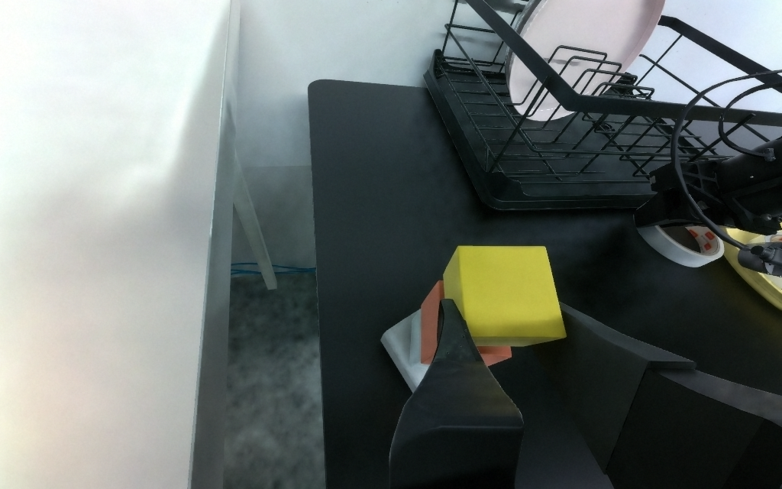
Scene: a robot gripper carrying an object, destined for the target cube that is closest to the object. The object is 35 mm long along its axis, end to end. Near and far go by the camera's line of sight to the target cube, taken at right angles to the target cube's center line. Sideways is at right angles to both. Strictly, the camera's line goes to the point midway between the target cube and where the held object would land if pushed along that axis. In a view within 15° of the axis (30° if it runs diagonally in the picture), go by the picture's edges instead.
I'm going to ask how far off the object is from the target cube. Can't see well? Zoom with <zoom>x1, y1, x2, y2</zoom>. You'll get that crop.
<zoom>400, 210, 580, 390</zoom>
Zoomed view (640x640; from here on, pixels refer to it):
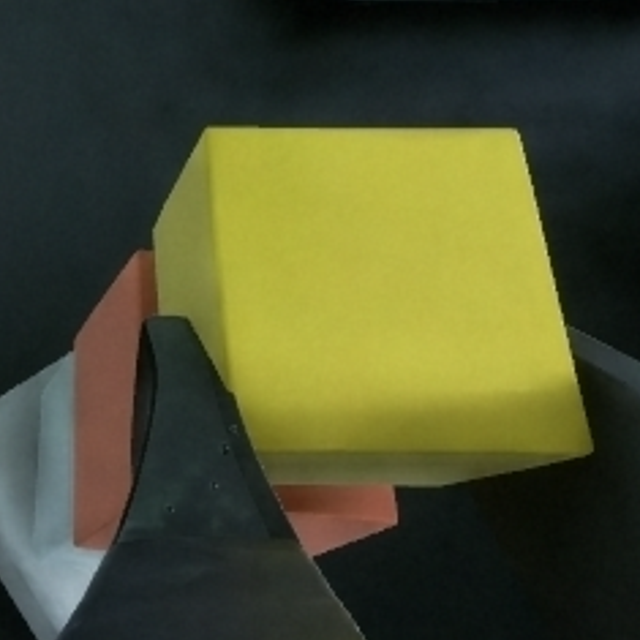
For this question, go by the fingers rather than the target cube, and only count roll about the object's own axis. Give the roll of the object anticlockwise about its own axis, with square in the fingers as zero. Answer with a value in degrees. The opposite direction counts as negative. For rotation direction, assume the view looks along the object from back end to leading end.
0
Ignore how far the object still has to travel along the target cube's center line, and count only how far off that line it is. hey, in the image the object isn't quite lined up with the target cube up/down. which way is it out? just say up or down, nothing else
up
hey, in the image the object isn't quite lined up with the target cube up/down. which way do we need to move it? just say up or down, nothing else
down
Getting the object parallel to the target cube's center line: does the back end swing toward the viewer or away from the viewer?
away
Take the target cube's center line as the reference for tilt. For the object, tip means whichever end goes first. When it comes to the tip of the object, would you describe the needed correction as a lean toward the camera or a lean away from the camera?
Toward
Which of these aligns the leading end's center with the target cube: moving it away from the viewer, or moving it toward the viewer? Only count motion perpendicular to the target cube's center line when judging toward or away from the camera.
toward
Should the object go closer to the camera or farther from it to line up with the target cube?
Closer
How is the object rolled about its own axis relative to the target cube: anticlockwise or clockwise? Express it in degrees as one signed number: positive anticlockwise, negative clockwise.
4
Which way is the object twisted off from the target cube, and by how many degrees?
Counterclockwise, 4°
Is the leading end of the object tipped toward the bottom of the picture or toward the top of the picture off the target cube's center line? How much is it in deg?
1 deg up
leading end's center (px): (289, 349)
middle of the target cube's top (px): (262, 377)
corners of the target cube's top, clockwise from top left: (136, 246), (360, 277), (404, 525), (145, 496)
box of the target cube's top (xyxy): [136, 246, 404, 525]
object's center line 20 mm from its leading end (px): (337, 312)
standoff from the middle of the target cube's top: 6.3 mm
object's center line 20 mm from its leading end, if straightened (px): (364, 288)
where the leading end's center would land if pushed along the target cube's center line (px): (269, 366)
